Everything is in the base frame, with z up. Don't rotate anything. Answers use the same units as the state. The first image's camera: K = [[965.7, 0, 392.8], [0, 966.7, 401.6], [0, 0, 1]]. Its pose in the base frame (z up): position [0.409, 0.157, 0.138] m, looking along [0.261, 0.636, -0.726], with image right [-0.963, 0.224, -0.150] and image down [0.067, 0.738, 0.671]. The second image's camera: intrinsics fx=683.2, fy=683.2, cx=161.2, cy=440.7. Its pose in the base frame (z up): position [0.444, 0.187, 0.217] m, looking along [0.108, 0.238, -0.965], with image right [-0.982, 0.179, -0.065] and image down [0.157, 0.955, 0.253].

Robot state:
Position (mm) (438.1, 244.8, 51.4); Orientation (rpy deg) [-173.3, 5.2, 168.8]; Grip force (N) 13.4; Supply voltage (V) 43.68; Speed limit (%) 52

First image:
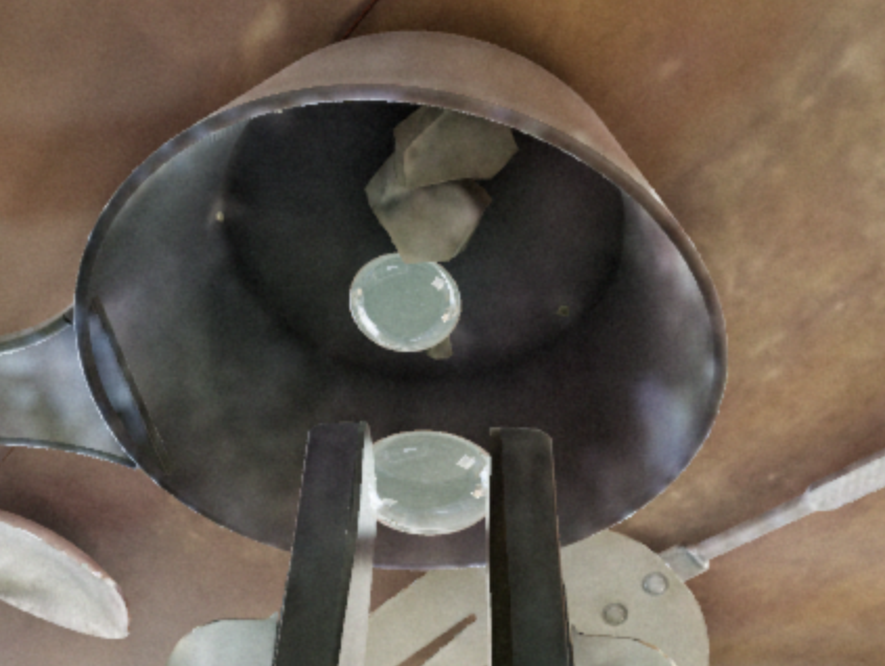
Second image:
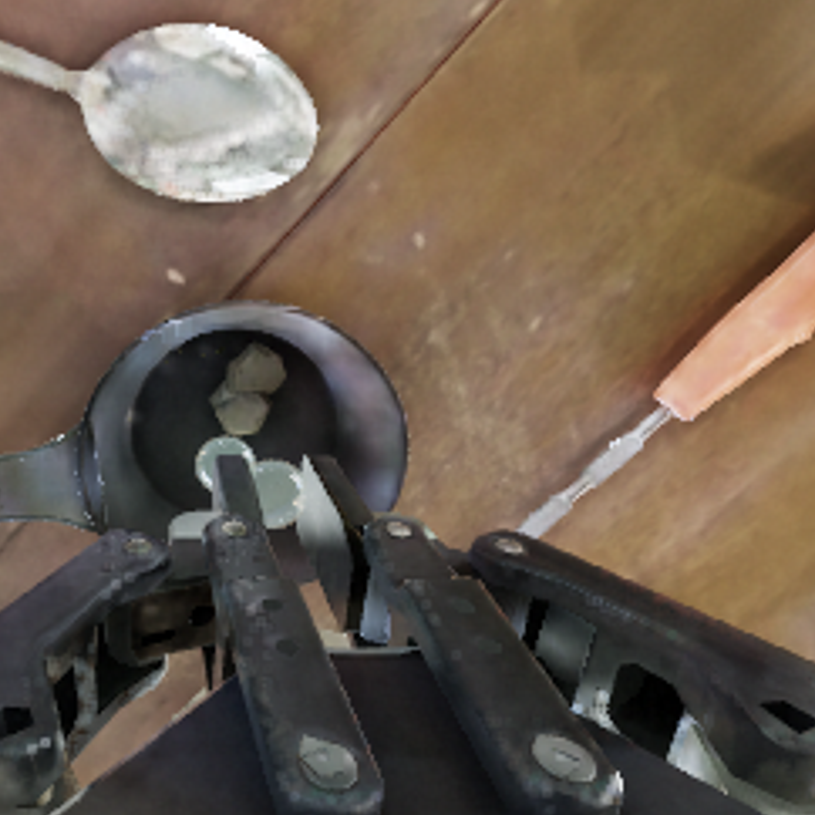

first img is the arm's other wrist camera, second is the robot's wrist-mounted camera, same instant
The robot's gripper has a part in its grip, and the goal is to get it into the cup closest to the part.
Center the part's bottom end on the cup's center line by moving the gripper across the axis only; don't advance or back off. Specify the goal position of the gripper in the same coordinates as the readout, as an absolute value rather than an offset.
(443.7, 240.3, 51.4)

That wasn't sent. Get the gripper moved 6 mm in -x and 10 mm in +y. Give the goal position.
(432.1, 254.8, 51.4)
